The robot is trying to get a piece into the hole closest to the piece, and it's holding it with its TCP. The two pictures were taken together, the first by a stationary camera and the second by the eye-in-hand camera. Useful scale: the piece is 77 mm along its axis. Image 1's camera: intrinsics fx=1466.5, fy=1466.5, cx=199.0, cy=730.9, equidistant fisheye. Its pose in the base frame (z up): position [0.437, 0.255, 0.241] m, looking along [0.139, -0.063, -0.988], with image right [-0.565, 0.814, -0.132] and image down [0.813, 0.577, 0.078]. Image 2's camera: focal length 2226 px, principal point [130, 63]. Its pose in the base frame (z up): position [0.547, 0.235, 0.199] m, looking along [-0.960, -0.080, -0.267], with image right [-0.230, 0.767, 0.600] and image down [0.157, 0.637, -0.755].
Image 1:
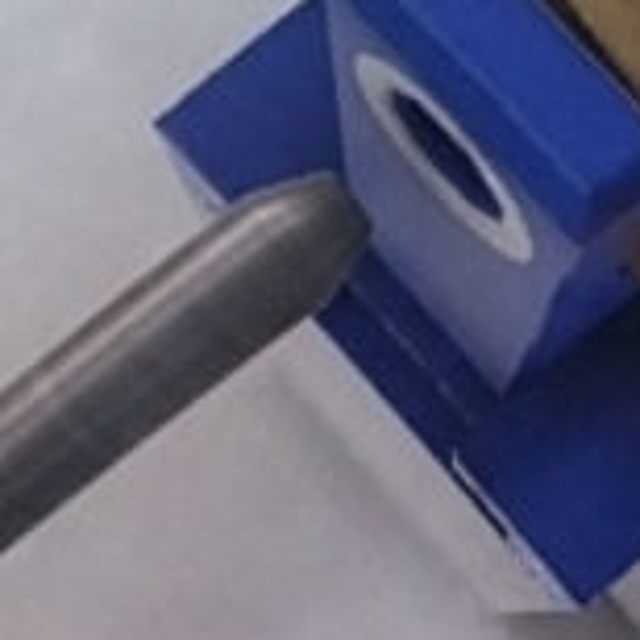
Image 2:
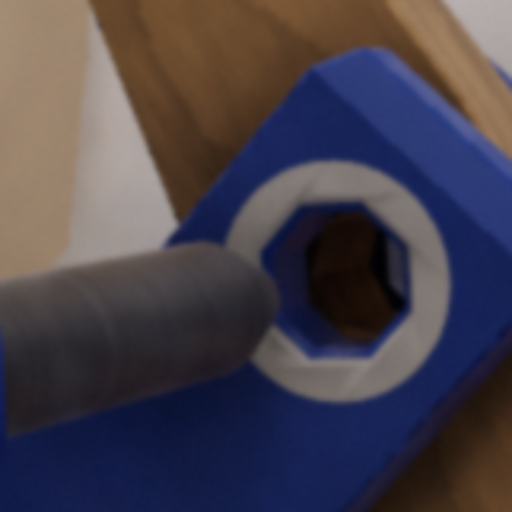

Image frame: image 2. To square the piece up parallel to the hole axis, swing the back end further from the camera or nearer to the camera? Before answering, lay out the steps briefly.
If it were straight, the piece would be seen about 23° from end-on
It's seen about 31° from end-on
Its back end leans 31 - 23 = 8° further from the camera, so its leading end points nearer to the camera
Final answer: nearer

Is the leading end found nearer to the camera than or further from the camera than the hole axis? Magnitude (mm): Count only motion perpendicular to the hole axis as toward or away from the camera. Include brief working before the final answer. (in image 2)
Image 2: leading end at [248, 299], hole at [333, 280]
Image 1: leading end at [354, 198], hole at [444, 157]
Let g be the gap along the axis, d the offset away from image 2's camera, and s the offset downward in image 2
s ≈ -0.1 mm
In image 2 it looks 5.3 mm out along the axis: 0.36 g + 0.93 d = 5.3
In image 1 it looks 5.6 mm out along the axis: 0.98 g + 0.2 d + 0.08 s = 5.6
Solving: g = 5.0 mm, d = 3.8 mm
Final answer: further, 3.8 mm

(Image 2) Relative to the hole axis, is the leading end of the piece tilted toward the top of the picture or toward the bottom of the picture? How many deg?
0°

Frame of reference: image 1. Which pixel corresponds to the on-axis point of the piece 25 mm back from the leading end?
[27, 452]

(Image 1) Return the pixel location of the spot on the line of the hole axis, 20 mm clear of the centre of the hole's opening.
[174, 381]

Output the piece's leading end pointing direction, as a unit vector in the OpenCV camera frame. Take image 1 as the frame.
[0.78, -0.56, -0.28]

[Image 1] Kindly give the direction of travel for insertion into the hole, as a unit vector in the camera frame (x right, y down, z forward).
[0.76, -0.63, -0.16]

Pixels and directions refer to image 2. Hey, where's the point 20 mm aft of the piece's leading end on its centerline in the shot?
[59, 344]

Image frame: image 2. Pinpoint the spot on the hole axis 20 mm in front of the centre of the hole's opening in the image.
[204, 311]

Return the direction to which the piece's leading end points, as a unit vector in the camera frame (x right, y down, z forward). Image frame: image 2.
[0.54, -0.03, 0.84]

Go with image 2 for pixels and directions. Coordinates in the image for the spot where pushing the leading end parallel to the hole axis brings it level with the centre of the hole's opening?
[278, 292]

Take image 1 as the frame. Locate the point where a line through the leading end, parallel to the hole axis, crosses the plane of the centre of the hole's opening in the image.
[418, 146]

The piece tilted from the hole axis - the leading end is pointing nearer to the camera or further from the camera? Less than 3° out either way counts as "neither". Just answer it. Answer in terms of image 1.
nearer

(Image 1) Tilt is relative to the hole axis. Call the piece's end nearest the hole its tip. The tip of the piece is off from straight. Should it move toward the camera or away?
away
